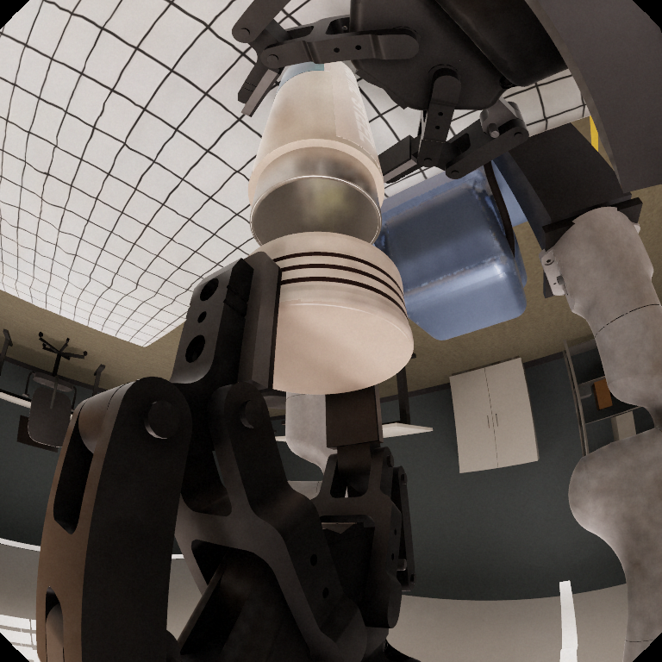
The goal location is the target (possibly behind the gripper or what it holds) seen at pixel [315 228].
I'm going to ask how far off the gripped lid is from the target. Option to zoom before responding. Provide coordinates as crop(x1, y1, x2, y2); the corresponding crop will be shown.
crop(130, 110, 430, 410)
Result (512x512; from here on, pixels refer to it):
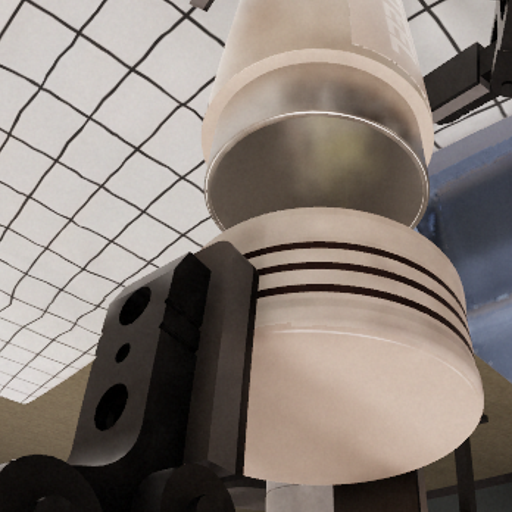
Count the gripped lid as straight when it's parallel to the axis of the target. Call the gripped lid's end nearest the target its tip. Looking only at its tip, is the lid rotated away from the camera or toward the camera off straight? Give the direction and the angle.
Away from the camera, 7°
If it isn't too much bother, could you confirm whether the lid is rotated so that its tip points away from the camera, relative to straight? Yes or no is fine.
Yes
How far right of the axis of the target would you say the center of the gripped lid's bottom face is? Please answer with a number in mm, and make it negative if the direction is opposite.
1.0
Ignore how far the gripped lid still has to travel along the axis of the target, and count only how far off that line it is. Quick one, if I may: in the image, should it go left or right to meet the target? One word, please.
left
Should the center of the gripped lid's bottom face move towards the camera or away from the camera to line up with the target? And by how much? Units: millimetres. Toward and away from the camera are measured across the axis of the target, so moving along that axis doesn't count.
Towards, 5.6 mm
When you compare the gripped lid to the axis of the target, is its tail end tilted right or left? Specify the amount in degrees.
0°
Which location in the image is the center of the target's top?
[316, 201]
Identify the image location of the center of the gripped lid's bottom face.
[320, 319]
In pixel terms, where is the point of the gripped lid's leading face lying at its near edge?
[321, 206]
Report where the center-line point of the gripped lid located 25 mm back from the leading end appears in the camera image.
[320, 420]
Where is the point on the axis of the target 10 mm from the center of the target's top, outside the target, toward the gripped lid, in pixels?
[316, 231]
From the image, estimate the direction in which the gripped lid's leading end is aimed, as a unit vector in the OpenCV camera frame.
[-0.02, -0.84, 0.54]
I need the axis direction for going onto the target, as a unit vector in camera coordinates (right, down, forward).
[-0.02, -0.91, 0.42]
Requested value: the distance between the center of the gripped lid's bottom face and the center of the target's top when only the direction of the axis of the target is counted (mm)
30.3 mm
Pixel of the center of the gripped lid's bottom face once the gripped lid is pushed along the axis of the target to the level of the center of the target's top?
[320, 216]
